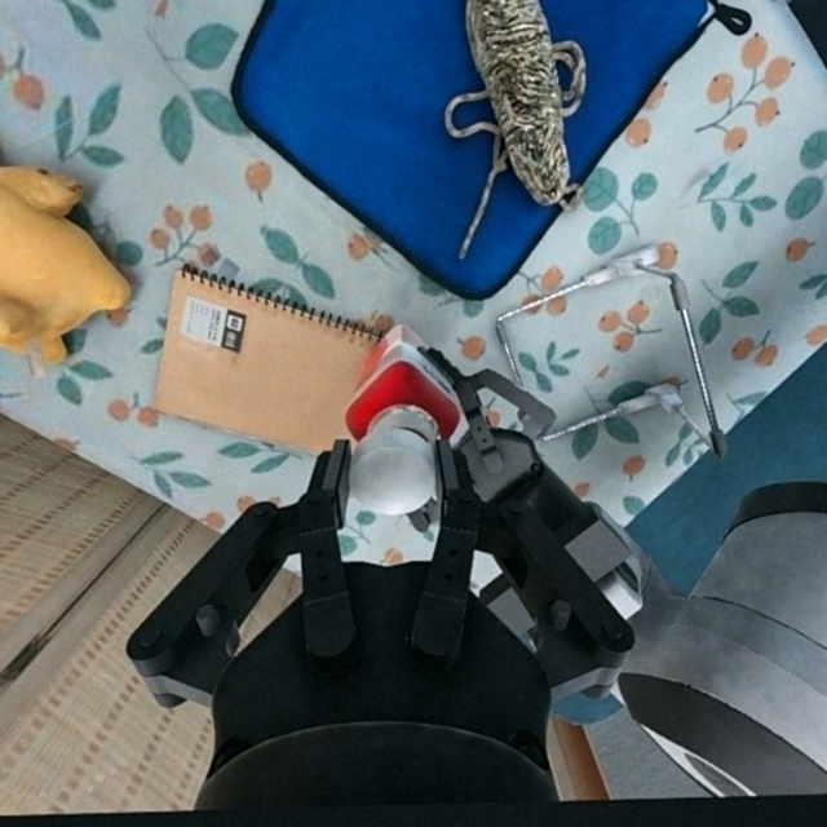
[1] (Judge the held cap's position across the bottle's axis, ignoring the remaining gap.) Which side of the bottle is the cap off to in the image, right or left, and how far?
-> Left, 5.2 mm
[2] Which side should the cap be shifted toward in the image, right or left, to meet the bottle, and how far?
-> Right, 5.2 mm
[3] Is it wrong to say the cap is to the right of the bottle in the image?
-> Yes
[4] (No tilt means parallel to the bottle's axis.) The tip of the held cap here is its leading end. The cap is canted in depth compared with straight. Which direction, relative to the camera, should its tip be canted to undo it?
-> Away from the camera
